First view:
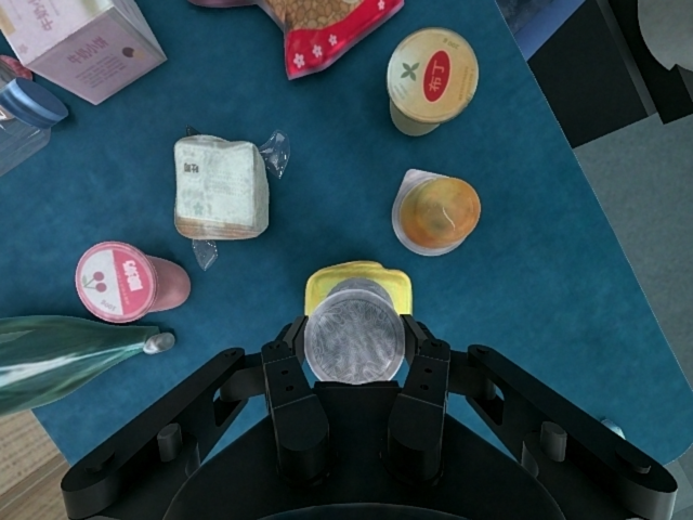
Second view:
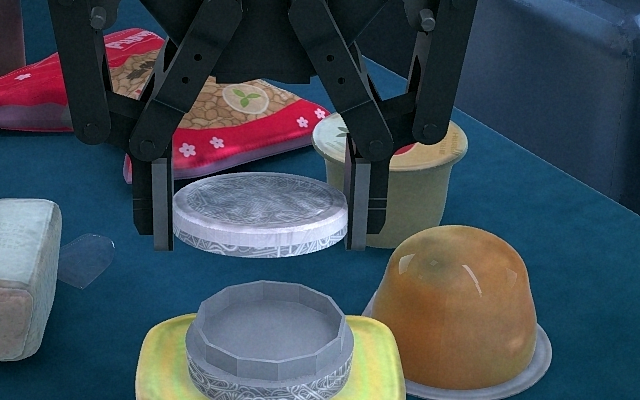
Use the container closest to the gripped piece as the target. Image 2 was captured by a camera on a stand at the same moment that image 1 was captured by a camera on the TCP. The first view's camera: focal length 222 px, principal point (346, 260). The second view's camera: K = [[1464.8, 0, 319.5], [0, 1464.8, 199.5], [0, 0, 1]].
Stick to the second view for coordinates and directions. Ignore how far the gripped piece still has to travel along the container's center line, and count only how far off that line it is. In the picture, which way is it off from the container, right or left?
left

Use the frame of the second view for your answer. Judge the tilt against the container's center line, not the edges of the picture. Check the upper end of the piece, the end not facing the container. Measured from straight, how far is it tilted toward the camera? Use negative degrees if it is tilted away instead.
-8°

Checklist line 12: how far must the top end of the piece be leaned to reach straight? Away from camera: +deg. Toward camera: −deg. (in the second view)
-8°
